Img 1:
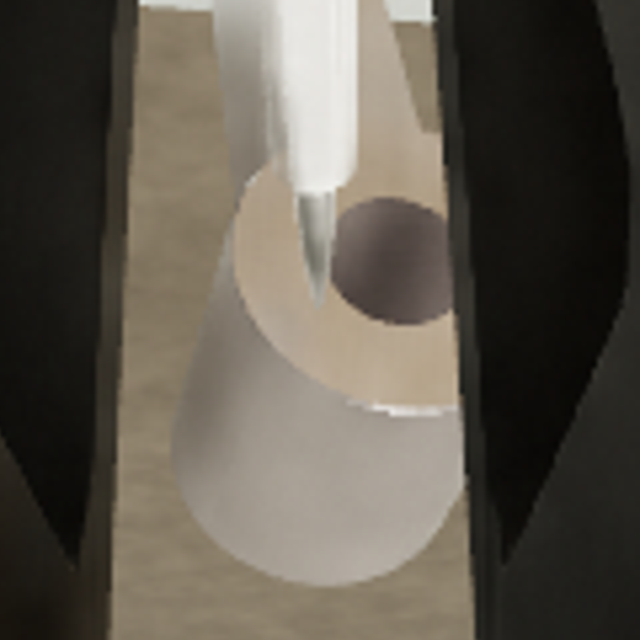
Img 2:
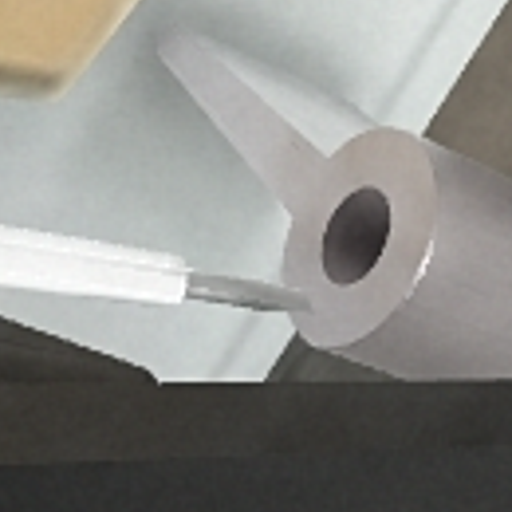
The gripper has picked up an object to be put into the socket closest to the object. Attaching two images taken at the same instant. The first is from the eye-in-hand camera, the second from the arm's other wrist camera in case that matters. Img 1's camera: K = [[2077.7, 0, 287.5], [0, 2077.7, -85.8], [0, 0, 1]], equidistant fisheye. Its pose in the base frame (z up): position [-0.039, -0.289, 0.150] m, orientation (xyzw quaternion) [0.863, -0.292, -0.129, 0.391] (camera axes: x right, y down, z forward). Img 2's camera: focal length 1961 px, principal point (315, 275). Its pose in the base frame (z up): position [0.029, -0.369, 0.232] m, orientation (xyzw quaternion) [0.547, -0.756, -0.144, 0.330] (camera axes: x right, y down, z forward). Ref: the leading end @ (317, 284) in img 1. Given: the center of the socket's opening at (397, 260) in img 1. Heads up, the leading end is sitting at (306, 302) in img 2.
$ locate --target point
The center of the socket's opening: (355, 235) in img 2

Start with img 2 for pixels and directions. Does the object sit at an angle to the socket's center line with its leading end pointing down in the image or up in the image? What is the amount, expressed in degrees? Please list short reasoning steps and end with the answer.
Leading end at (306, 302)
30 mm back along its center line: (63, 265)
If it were straight, that would be at (89, 218)
The difference has a component of 54.1 px down in the image
At about 9.48 px/mm, that's 54.1 / 9.48 = 5.7 mm
Its tail end leans asin(5.7 / 30) = 11° that way, so its leading end points up in the image
Answer: 11° up
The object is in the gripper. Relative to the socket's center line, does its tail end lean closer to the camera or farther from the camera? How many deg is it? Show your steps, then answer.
If it were straight, the object would be seen about 54° from end-on
It's seen about 60° from end-on
Its tail end leans 60 - 54 = 6° farther from the camera, so its leading end points closer to the camera
Answer: 6° farther
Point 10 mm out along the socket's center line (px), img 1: (426, 192)
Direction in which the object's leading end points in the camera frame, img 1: [0.03, 0.66, 0.75]
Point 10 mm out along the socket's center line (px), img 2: (289, 208)
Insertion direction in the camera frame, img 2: [0.76, 0.30, 0.58]
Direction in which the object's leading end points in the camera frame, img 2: [0.86, 0.13, 0.49]
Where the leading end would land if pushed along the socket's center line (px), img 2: (336, 313)
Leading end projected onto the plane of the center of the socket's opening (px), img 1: (306, 313)
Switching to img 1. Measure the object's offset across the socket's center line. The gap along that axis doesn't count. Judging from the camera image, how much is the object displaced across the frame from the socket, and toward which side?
5.1 mm toward the left
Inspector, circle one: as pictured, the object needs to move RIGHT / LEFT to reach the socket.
Right
